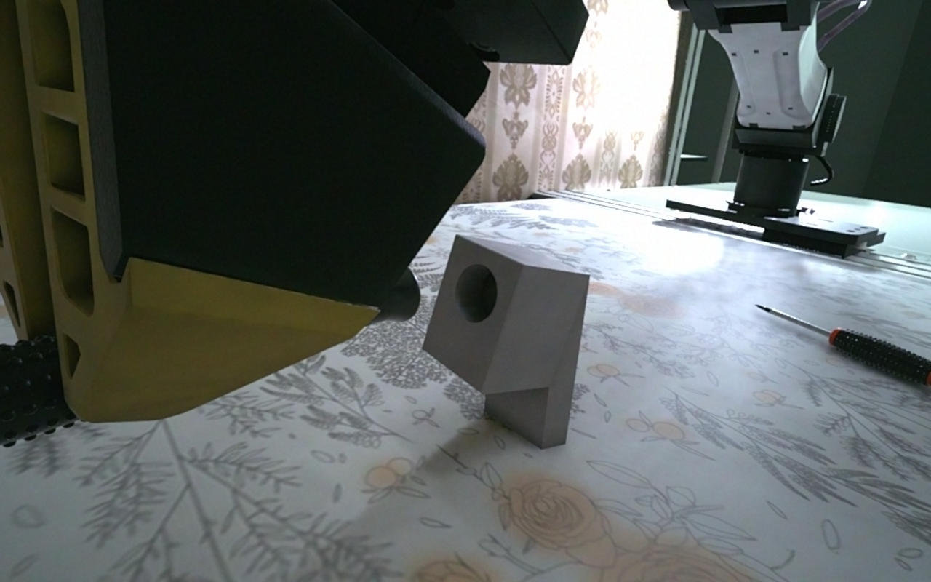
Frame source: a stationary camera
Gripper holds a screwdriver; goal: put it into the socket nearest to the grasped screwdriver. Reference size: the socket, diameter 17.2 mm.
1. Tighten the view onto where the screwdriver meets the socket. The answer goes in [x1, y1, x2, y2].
[320, 190, 510, 380]
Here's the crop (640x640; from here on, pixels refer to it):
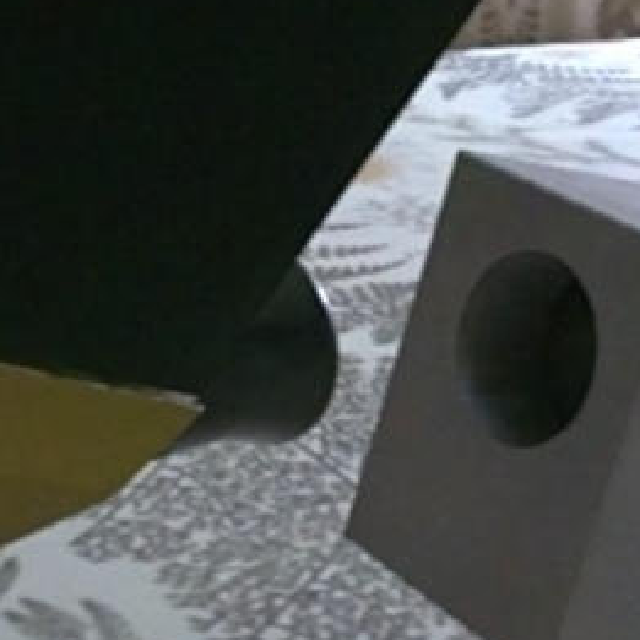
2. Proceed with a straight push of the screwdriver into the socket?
Not yet. Swing the screwdriver's tail end 13.9 deg up in the image and 7.8 deg farther from the camera, pivoting on its leading end. Move the screwdriver 1 mm up in the image. Then push it straight in.
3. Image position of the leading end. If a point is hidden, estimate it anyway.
(273, 338)
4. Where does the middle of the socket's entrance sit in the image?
(523, 348)
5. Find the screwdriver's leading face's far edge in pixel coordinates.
(202, 336)
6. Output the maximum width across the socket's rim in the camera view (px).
199
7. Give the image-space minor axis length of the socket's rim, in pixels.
141
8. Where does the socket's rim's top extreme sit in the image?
(530, 248)
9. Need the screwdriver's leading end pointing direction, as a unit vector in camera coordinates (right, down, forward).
[0.61, -0.19, 0.77]
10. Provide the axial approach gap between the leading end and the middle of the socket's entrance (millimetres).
26
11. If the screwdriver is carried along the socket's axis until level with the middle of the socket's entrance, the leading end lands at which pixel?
(518, 356)
